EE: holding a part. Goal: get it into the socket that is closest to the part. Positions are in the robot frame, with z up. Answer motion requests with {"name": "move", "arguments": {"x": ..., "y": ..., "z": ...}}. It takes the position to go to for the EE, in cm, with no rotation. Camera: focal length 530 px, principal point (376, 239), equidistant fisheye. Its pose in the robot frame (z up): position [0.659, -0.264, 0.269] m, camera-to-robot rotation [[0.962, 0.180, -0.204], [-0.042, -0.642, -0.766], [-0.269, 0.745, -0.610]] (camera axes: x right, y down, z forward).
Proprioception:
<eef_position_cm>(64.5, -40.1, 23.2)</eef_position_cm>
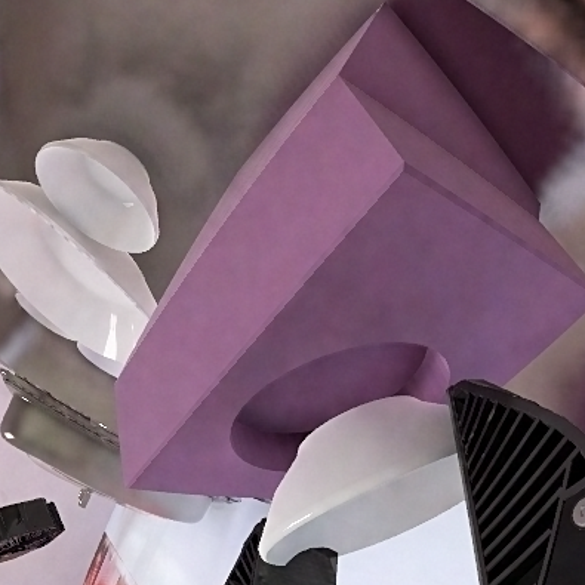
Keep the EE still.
{"name": "move", "arguments": {"x": 64.5, "y": -40.1, "z": 23.2}}
